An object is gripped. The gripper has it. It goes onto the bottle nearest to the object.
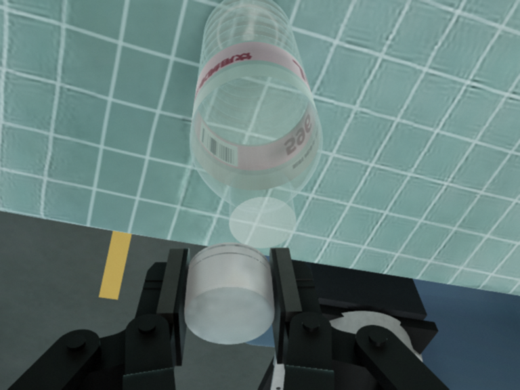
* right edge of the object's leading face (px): (270, 270)
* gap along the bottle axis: 16.7 mm
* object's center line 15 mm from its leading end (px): (229, 304)

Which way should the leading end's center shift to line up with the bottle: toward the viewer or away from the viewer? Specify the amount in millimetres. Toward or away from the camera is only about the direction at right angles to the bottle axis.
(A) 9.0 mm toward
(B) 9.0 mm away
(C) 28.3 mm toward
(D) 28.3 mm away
A
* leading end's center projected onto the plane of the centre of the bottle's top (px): (229, 242)
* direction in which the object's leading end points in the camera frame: [-0.05, -0.60, 0.80]
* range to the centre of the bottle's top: 18.9 cm
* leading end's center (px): (229, 272)
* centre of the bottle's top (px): (262, 223)

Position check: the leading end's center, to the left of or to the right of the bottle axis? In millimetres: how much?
left, 13.2 mm
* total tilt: 0.3°
